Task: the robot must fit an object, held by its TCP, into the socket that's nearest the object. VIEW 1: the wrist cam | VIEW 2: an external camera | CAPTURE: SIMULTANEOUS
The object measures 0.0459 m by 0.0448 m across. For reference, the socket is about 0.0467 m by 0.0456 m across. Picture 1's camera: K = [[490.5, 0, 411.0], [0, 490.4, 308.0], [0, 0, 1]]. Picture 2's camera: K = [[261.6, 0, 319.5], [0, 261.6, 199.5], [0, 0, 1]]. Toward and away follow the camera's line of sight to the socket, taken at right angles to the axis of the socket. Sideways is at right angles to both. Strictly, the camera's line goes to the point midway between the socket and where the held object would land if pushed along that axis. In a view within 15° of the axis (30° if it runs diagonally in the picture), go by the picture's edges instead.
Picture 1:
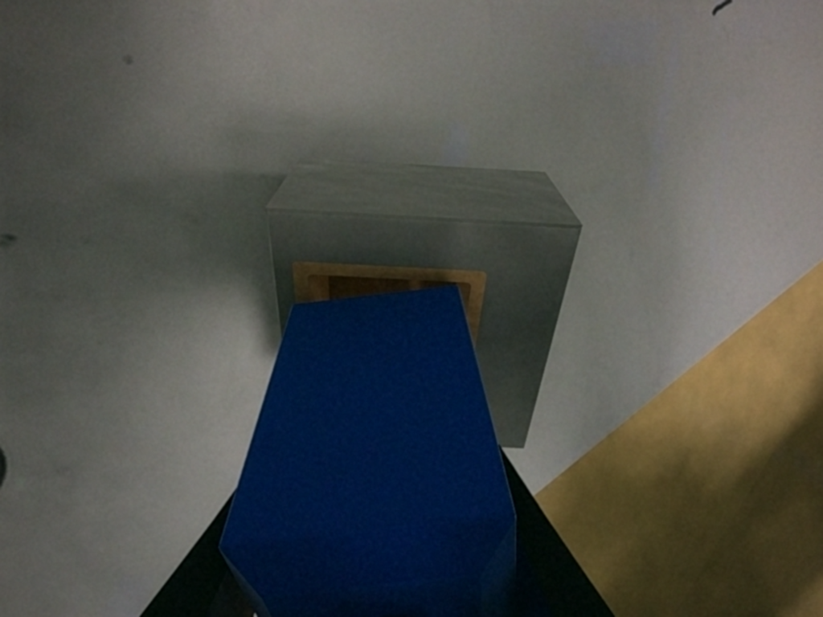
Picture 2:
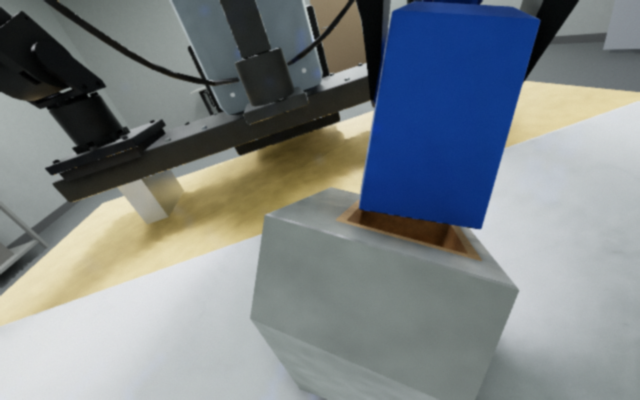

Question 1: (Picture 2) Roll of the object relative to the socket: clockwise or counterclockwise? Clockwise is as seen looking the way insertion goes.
counterclockwise
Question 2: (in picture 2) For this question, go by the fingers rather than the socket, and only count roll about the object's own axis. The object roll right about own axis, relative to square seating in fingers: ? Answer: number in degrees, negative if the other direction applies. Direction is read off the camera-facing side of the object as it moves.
+8.7
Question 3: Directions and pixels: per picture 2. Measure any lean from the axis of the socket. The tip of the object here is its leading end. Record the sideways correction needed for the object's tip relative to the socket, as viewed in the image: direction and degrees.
Left, 3.0°
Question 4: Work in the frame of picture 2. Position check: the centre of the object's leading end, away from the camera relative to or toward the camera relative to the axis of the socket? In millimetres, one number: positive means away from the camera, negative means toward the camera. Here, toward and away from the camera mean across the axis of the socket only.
-0.1
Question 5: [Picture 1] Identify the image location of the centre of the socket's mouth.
(387, 342)
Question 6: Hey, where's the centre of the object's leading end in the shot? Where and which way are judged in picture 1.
(385, 358)
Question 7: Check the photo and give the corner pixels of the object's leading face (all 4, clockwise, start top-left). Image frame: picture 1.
(290, 303), (458, 284), (466, 405), (324, 421)
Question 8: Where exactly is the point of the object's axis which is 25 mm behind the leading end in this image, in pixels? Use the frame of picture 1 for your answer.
(385, 420)
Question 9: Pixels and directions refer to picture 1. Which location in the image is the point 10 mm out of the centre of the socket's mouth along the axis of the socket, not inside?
(385, 363)
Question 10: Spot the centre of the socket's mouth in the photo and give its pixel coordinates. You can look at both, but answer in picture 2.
(404, 222)
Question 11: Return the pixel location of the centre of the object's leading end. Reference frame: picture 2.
(409, 206)
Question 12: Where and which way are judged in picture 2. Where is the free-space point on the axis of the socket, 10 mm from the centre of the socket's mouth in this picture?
(410, 202)
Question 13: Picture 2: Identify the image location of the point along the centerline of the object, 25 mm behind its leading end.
(420, 152)
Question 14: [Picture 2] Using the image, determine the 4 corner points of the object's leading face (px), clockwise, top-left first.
(360, 190), (446, 204), (482, 230), (358, 209)
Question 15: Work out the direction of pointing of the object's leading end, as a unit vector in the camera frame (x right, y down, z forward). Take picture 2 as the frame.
[-0.13, 0.97, 0.22]
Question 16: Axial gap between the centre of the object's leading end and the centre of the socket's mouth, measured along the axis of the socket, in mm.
7.9 mm
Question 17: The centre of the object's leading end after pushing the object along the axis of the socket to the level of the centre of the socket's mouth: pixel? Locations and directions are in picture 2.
(404, 222)
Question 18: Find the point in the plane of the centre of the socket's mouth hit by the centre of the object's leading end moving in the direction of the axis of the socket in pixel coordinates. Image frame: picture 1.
(387, 342)
